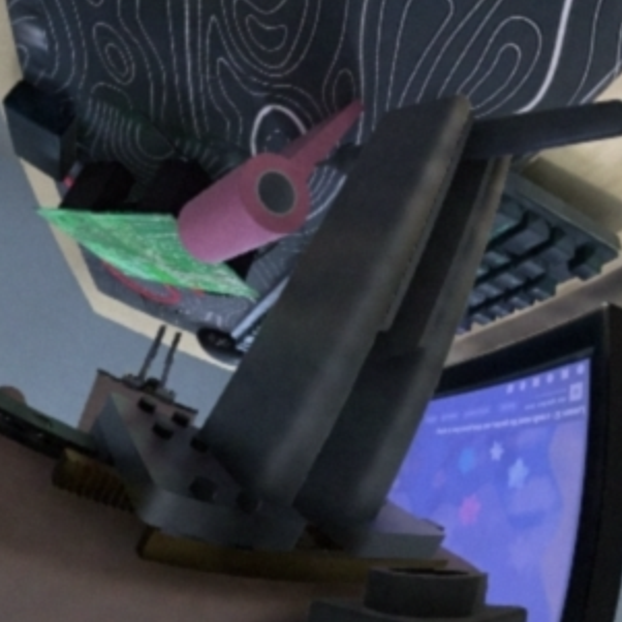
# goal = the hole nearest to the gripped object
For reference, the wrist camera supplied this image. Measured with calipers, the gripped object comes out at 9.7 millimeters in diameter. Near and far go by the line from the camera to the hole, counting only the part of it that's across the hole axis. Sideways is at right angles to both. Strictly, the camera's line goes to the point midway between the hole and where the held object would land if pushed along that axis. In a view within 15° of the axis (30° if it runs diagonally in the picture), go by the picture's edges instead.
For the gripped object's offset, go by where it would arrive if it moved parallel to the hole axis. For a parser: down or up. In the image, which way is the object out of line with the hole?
up
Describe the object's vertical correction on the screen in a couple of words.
Move it down
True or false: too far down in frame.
False
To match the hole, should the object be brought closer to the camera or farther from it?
Closer
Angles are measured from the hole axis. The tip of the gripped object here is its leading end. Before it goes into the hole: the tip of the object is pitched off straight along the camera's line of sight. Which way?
Away from the lens
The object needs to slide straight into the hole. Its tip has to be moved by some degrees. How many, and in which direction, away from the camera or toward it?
12 degrees, toward the camera.
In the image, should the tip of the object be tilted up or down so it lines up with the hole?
down
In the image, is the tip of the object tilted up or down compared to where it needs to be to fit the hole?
up
